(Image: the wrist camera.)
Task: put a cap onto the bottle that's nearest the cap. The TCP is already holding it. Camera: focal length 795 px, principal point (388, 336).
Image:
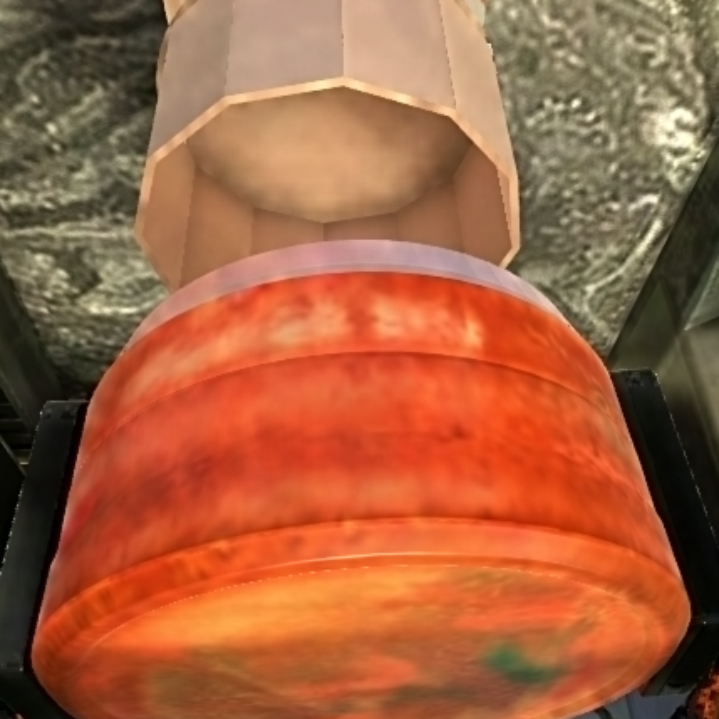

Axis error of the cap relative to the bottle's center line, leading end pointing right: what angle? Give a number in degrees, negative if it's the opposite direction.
-1
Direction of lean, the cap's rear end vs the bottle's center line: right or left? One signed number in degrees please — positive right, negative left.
1
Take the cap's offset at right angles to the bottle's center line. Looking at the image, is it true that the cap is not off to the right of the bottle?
No
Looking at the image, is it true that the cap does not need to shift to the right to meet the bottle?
Yes
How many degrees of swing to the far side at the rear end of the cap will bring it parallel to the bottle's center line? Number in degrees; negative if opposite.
4
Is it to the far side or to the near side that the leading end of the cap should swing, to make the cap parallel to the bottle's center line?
near side
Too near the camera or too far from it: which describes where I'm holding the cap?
Too near the camera.
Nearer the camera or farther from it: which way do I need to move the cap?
Farther from it.
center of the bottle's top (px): (331, 240)
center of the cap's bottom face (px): (353, 407)
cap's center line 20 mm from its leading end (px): (361, 536)
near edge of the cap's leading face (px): (352, 236)
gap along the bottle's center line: 33.2 mm
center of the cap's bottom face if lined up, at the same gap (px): (333, 410)
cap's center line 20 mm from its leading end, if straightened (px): (357, 541)
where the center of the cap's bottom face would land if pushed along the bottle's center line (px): (348, 237)
